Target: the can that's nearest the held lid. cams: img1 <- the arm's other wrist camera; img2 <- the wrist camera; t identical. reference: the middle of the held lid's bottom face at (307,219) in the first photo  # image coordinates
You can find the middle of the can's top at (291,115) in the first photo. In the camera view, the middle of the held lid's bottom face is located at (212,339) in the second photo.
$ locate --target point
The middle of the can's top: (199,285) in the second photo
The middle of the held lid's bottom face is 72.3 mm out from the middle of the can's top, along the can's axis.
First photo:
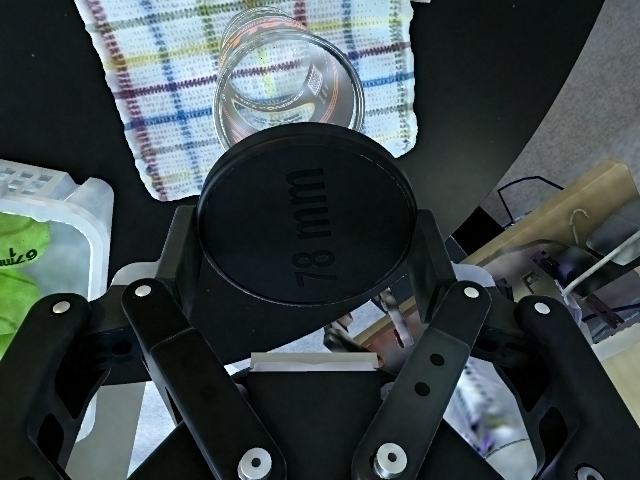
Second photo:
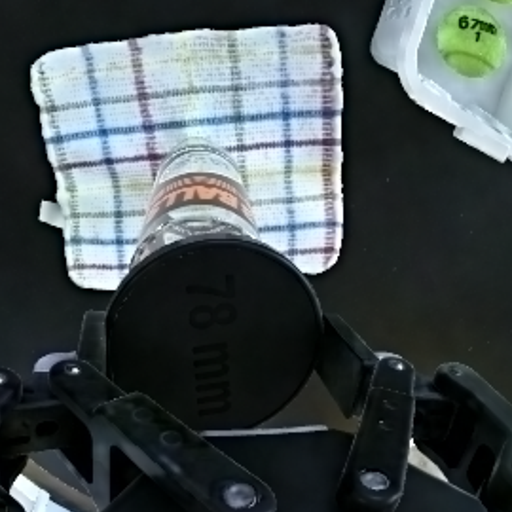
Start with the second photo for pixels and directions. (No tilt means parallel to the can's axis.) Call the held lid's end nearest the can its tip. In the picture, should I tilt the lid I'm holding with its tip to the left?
No
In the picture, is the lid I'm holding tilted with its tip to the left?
Yes
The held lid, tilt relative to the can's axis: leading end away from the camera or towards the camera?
away
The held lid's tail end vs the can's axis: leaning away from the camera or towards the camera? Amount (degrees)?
towards, 9°
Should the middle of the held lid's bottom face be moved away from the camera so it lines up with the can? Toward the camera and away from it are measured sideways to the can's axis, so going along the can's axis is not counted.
yes
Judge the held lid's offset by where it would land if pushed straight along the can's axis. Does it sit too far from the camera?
No.
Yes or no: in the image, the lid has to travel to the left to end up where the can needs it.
Yes
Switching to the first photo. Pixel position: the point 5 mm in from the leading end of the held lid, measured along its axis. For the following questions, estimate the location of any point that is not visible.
(308,228)
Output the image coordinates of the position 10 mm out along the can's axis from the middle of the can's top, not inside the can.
(293,120)
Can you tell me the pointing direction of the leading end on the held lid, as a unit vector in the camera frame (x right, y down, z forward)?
[-0.04, -0.66, 0.75]
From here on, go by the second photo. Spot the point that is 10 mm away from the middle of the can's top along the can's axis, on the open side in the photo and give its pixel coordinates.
(199,295)
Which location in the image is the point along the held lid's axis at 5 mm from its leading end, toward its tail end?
(214,346)
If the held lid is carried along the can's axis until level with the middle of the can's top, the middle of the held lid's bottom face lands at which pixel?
(208,252)
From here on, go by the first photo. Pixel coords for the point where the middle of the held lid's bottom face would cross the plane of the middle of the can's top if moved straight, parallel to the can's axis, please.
(286,152)
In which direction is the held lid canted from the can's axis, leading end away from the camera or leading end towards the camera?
towards
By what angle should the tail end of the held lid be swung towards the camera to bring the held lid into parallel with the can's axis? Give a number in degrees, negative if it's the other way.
7
